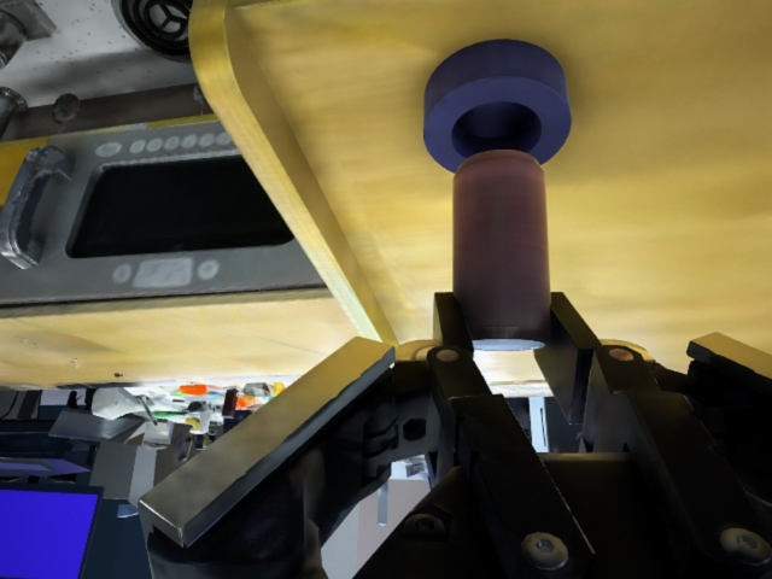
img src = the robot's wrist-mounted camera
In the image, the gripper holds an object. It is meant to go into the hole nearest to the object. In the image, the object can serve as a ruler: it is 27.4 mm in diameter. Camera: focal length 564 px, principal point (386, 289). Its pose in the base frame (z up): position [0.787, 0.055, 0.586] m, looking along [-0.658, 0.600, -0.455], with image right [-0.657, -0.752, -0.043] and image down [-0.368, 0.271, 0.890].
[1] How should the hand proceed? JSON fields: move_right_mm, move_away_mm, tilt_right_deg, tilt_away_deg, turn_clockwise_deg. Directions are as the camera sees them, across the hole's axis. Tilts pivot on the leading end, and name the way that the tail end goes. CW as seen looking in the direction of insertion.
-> {"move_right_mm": -0.1, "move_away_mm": 3.0, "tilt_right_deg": 2, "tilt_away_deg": -13, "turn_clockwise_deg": 0}
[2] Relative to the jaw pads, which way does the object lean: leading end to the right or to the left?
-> Right
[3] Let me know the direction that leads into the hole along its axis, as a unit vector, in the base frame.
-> [0.00, 0.00, -1.00]
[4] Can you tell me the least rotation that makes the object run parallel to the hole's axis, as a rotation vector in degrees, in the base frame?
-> [8, 10, 0]
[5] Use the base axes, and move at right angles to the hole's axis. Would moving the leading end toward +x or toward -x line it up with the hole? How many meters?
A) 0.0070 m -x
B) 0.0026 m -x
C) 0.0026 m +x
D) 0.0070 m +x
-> B
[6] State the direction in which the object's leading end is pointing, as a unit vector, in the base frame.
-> [0.18, -0.14, -0.97]
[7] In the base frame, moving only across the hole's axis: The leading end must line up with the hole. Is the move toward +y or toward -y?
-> +y
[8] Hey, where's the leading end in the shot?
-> (498, 168)
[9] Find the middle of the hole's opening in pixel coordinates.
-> (495, 134)
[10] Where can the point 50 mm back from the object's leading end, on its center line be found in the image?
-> (501, 331)
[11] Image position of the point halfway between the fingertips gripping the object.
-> (495, 317)
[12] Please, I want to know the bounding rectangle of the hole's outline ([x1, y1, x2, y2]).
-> [451, 101, 541, 163]
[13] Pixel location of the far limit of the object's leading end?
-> (499, 185)
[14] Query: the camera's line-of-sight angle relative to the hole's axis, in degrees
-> 47.9 deg
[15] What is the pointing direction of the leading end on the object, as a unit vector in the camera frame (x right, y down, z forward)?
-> [0.03, -0.97, 0.24]
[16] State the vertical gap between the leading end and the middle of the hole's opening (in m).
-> 0.0159 m
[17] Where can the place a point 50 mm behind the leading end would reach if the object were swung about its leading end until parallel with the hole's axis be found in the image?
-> (507, 318)
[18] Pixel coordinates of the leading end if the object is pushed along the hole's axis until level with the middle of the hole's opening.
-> (495, 128)
